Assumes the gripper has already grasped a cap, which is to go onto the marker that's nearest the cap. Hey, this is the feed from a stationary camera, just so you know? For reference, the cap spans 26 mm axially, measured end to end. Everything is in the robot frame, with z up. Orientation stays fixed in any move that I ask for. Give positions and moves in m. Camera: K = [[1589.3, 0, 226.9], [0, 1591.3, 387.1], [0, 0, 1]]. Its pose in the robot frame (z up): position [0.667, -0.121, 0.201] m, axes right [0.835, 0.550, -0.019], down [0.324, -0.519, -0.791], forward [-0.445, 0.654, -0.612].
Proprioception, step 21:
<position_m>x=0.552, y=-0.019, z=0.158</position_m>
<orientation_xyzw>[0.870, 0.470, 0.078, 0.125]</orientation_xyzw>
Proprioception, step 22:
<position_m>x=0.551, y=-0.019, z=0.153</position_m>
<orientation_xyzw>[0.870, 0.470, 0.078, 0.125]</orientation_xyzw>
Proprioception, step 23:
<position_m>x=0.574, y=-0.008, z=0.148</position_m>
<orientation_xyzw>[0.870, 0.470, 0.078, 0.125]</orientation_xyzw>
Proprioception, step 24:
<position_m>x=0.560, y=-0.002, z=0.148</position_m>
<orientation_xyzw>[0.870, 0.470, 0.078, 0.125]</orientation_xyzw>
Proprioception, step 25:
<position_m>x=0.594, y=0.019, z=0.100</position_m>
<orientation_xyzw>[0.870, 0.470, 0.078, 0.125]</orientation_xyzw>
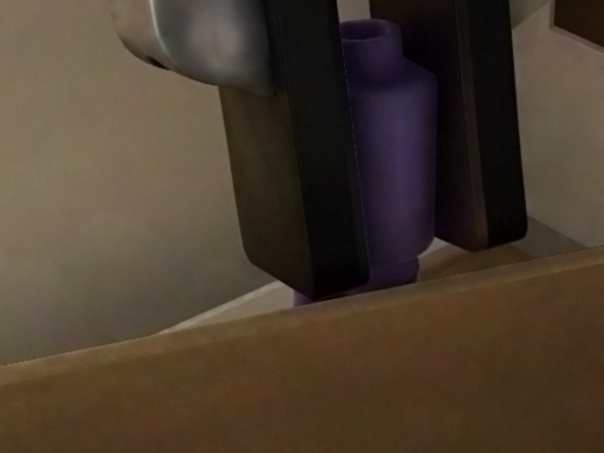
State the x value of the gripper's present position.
0.594
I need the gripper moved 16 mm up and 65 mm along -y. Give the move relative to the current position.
x=0.000, y=-0.065, z=0.016
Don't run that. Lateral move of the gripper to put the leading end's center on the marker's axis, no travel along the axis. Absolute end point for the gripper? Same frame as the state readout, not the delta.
x=0.590, y=0.024, z=0.100
